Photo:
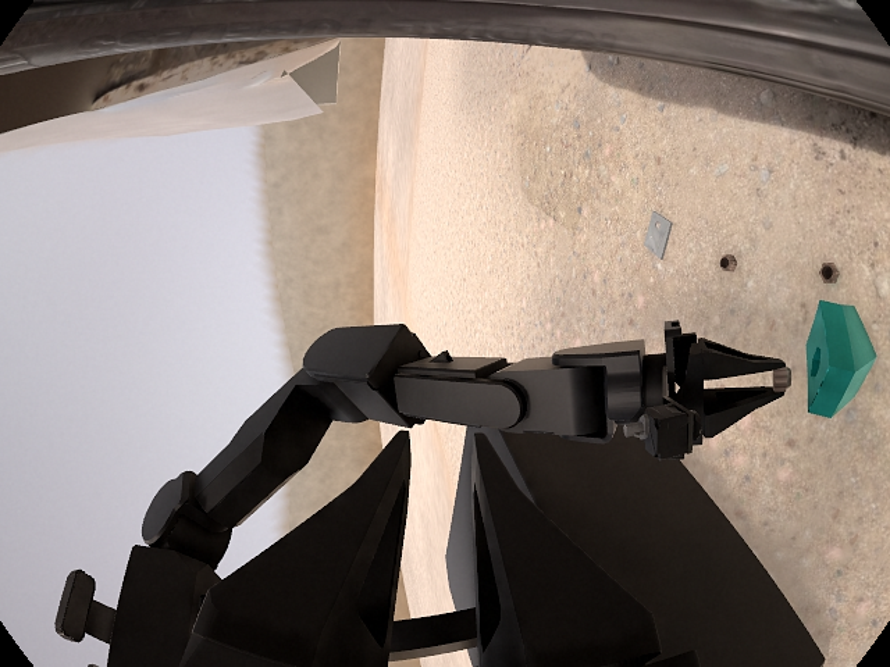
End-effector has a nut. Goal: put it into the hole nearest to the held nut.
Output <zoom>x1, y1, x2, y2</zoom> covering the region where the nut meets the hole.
<zoom>730, 330, 870, 470</zoom>
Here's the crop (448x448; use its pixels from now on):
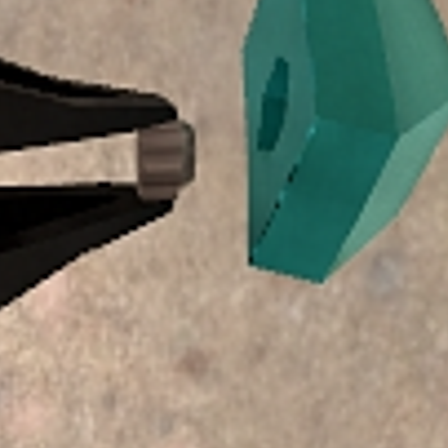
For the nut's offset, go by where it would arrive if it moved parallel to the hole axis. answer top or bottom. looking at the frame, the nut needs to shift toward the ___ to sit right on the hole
top
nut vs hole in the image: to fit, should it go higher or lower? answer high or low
high
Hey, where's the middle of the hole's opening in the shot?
(273, 108)
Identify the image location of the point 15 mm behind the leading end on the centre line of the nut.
(139, 156)
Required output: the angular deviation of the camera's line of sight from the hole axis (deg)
74°
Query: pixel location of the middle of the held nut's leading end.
(193, 153)
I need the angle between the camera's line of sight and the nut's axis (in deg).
83°
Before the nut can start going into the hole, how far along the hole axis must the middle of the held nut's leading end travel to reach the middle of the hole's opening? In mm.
20.1 mm
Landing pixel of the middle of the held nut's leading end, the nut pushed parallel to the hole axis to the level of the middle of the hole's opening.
(260, 169)
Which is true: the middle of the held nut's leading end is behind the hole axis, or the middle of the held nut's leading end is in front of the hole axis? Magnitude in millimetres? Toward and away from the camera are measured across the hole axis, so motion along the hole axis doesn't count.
Hard to tell from this view: somewhere between 15.0 mm in front and 5.0 mm behind. A closer look or another angle would help.
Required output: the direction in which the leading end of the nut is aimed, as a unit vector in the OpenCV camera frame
[0.68, -0.07, -0.73]
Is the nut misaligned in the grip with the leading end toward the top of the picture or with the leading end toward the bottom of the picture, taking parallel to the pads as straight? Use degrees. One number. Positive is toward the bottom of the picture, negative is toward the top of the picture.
0
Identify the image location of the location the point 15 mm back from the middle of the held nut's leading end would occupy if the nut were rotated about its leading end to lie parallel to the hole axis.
(141, 141)
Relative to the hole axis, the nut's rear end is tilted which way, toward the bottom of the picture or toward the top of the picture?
Down
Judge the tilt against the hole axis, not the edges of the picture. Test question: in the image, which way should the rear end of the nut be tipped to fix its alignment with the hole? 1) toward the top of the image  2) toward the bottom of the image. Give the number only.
1
